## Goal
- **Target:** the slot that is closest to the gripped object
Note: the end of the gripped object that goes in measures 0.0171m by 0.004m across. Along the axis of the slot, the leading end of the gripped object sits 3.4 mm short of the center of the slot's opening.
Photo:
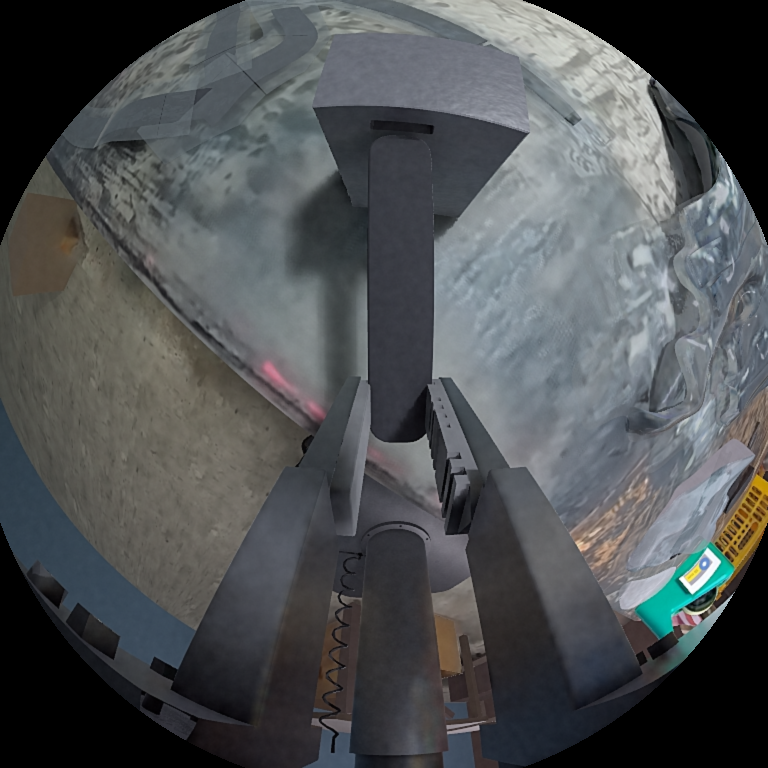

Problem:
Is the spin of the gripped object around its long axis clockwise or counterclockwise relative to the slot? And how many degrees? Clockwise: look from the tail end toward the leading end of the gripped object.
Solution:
Clockwise, 1°

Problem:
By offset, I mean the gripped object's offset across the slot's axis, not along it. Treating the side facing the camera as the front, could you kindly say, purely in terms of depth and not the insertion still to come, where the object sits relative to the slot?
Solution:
Behind it

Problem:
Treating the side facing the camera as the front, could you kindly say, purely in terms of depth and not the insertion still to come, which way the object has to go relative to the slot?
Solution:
Toward the front

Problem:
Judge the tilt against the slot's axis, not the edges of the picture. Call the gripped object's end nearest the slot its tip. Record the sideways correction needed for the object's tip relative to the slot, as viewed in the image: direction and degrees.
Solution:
Right, 5°

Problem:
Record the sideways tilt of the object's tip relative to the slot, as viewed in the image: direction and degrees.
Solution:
Left, 5°

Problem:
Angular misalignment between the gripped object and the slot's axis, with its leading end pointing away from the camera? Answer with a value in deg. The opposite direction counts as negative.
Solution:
1

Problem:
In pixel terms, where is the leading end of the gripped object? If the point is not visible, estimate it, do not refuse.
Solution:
(399, 138)

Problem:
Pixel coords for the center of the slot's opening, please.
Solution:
(401, 126)

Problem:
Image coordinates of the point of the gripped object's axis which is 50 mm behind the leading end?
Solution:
(400, 303)

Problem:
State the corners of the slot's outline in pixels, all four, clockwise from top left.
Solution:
(368, 120), (435, 125), (432, 134), (370, 129)

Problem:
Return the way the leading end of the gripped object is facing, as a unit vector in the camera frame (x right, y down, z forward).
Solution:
[0.00, -0.97, -0.25]

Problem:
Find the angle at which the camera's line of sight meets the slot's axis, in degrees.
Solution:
53°

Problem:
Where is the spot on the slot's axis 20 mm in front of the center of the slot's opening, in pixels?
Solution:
(395, 182)

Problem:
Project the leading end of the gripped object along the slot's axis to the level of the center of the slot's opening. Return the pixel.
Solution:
(400, 130)

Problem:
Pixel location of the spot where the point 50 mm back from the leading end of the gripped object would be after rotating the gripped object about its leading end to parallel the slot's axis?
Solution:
(382, 303)
